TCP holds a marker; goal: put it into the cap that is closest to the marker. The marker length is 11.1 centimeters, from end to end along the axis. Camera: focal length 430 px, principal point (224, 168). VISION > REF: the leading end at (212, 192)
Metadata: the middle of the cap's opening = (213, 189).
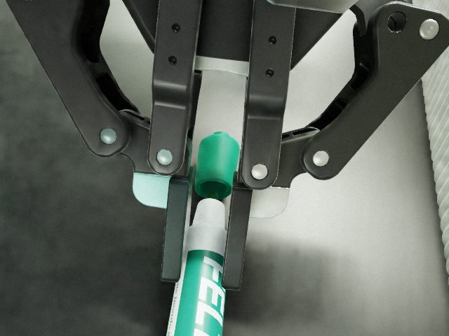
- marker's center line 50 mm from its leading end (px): (198, 307)
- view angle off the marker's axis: 52°
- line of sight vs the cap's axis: 57°
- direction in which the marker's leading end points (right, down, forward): [0.08, -0.75, 0.66]
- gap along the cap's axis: 2 mm
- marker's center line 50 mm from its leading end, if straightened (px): (196, 312)
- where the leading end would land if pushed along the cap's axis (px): (213, 187)

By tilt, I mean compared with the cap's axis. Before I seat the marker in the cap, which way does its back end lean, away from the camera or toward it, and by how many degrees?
Toward the camera, by 5 degrees.

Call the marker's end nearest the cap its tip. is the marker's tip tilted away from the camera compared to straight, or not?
yes

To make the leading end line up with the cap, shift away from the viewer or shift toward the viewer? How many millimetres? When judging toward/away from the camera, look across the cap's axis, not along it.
away, 2 mm

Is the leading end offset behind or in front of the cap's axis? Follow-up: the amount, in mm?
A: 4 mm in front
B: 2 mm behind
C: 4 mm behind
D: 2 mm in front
D
